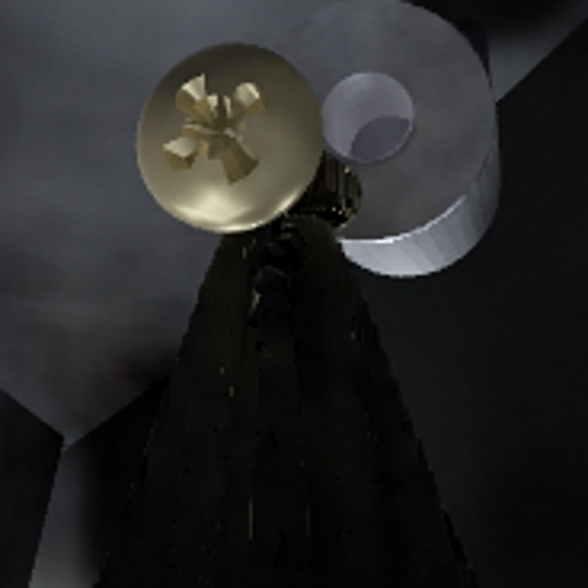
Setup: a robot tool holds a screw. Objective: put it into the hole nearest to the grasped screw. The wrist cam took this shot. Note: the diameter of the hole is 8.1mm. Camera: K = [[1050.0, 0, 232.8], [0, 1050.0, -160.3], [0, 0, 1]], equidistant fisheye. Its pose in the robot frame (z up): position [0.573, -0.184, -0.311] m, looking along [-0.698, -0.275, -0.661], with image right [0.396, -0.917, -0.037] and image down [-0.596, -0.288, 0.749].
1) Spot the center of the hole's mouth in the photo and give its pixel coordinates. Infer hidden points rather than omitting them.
(367, 116)
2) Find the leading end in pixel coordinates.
(327, 196)
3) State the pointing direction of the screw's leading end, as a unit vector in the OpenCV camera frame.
[0.33, 0.45, 0.83]
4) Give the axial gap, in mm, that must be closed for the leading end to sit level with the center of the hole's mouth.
2.2 mm
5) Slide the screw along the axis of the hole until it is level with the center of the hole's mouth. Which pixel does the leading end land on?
(331, 200)
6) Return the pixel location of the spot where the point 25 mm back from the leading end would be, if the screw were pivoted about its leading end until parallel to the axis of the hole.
(259, 133)
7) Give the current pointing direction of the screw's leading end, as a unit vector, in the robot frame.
[-0.72, -0.66, -0.22]
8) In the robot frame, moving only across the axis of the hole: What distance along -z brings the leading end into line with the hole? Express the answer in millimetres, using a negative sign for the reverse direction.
7.0
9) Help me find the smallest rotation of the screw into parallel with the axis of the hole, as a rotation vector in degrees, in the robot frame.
[1, 1, -5]
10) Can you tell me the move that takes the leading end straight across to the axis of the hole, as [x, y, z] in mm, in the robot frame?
[3.4, -1.8, -7.0]
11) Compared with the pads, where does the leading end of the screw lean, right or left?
Right
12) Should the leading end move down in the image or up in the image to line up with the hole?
Up
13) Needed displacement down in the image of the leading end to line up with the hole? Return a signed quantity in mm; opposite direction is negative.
-7.2
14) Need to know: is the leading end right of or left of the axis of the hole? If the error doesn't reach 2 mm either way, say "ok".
Left
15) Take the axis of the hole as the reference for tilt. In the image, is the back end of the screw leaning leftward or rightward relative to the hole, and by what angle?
Leftward, 4.6°
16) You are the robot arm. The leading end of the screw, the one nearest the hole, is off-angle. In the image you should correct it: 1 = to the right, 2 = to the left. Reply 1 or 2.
2
